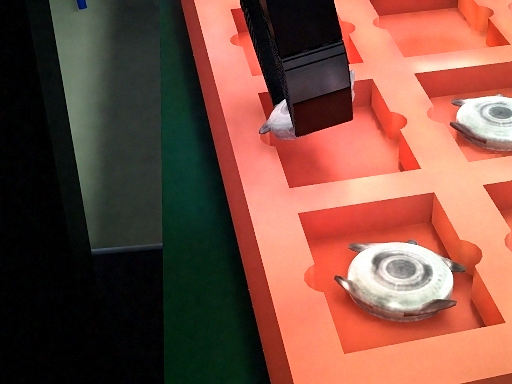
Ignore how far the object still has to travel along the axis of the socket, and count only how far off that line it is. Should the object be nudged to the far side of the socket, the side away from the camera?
Yes
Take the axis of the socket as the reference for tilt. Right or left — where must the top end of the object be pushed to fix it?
It must be pushed to the right.
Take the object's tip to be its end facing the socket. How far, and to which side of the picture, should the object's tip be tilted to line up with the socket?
27° to the left
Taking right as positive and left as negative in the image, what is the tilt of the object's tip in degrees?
27°
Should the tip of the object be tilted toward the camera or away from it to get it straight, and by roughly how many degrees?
Away from the camera, 7°
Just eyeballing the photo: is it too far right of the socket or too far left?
It's too far left.
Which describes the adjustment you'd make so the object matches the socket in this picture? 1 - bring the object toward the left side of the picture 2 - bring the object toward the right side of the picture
2
